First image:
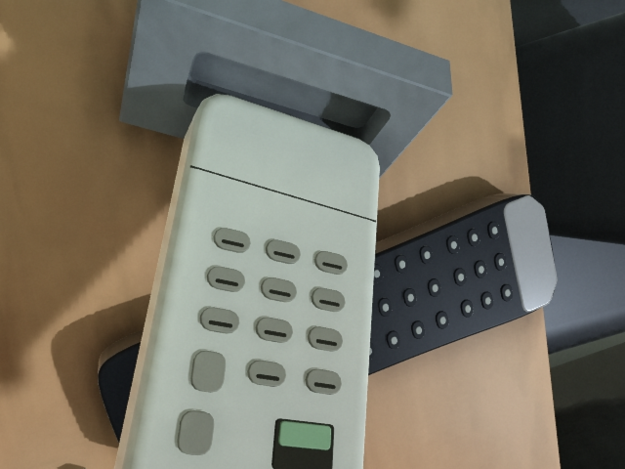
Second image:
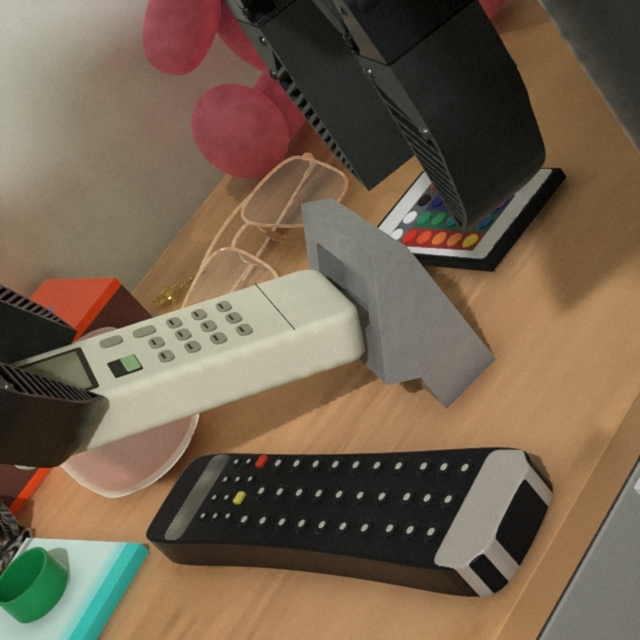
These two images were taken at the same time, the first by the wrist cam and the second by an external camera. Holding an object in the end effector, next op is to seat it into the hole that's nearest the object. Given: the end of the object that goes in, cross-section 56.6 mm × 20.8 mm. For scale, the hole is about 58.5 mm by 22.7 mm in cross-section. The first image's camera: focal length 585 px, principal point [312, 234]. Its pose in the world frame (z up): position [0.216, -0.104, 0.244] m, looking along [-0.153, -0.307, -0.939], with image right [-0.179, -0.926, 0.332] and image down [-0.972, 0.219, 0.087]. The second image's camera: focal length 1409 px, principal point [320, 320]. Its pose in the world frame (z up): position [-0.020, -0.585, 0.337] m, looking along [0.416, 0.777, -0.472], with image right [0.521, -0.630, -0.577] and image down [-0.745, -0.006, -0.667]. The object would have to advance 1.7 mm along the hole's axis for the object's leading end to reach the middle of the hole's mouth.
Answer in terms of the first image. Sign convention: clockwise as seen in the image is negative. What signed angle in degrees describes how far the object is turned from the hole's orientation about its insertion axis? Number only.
-3
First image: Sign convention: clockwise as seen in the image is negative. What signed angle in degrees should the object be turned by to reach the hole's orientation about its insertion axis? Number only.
3
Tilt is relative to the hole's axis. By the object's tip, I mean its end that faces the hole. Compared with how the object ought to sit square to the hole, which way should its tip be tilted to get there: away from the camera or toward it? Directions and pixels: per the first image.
Away from the camera
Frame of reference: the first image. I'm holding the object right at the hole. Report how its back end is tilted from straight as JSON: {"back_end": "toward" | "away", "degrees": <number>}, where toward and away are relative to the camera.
{"back_end": "away", "degrees": 6}
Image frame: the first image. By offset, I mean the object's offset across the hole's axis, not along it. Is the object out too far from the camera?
Yes
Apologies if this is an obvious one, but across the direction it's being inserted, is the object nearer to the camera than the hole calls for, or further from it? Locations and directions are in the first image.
further
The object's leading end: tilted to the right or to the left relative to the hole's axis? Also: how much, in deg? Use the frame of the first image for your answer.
1° right
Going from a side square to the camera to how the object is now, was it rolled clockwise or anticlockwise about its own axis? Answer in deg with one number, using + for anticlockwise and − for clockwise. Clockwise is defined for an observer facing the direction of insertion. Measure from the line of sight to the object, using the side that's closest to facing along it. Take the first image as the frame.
-17
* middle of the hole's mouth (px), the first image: [287, 107]
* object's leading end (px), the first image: [285, 131]
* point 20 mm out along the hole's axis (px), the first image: [281, 163]
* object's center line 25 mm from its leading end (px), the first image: [276, 204]
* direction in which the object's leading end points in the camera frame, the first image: [0.09, -0.91, 0.41]
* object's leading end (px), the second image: [342, 308]
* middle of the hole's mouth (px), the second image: [342, 286]
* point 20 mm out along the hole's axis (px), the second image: [294, 297]
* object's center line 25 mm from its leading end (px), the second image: [283, 328]
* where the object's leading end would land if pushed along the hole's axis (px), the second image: [346, 307]
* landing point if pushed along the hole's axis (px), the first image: [285, 126]
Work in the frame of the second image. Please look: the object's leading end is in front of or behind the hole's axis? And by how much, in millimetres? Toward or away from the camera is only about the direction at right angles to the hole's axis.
0.5 mm behind
